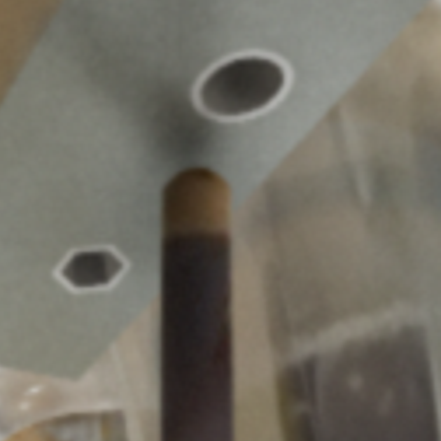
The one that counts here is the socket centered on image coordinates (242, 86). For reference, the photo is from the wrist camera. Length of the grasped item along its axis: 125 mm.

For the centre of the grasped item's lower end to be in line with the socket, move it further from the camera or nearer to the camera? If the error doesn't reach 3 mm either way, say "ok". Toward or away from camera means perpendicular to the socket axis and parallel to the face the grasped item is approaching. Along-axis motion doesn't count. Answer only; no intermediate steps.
nearer
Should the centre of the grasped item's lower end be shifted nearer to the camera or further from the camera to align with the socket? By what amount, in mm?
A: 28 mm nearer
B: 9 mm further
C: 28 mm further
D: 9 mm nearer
D
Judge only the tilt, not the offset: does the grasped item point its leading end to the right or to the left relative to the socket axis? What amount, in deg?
10° right
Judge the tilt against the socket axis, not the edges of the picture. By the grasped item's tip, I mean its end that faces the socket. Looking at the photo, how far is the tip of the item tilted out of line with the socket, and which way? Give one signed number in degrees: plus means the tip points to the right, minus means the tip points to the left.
10°
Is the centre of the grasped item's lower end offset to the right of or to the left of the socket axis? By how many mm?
7 mm left
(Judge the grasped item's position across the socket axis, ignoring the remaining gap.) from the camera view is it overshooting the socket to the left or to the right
to the left
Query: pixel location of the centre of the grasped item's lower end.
(196, 182)
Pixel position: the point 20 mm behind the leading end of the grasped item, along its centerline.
(196, 338)
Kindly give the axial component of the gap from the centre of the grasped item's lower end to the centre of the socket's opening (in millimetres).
3
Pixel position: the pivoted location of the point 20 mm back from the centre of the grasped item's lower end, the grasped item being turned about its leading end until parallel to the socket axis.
(226, 334)
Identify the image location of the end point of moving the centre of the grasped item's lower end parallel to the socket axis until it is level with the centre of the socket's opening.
(192, 162)
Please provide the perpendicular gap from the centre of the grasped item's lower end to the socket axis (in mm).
12
